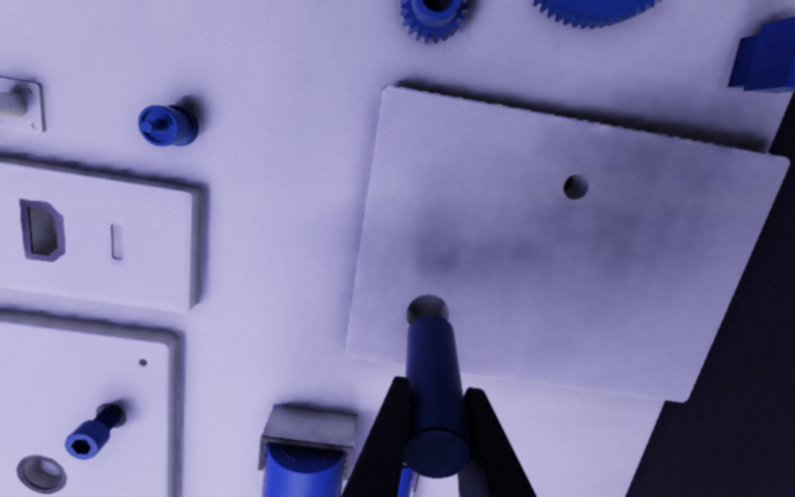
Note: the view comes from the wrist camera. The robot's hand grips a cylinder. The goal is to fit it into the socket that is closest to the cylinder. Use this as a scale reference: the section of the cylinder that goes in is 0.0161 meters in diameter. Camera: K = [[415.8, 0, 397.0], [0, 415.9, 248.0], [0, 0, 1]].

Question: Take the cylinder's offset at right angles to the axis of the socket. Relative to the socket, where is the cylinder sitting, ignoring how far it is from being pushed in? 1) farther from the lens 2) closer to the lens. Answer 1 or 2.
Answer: 2

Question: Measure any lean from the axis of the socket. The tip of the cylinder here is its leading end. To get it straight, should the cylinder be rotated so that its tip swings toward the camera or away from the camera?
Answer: Away from the camera

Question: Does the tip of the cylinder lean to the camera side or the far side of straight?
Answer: It leans to the camera side, by 4°.

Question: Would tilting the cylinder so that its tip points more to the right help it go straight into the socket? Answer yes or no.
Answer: no

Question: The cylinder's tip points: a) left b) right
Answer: b
